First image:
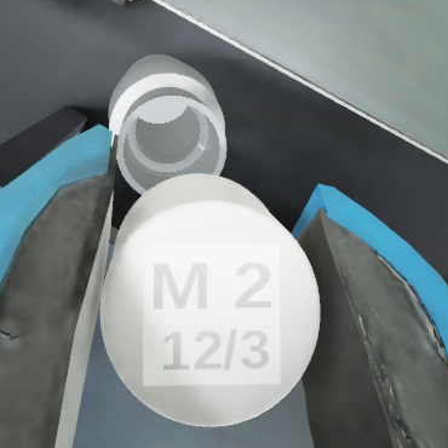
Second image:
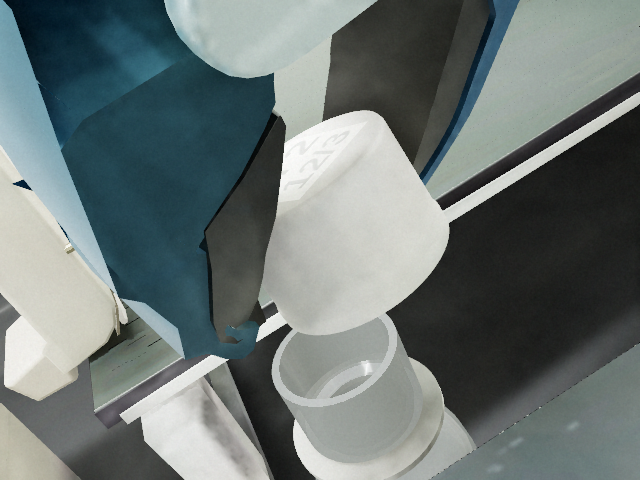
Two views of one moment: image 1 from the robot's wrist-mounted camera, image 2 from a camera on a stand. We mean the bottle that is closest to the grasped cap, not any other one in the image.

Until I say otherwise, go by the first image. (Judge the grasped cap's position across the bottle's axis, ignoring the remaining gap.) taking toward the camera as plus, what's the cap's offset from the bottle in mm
-19.5 mm

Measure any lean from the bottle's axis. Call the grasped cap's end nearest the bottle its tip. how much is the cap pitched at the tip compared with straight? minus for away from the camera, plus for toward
-12°

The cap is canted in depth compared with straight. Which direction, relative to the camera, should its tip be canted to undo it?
Toward the camera
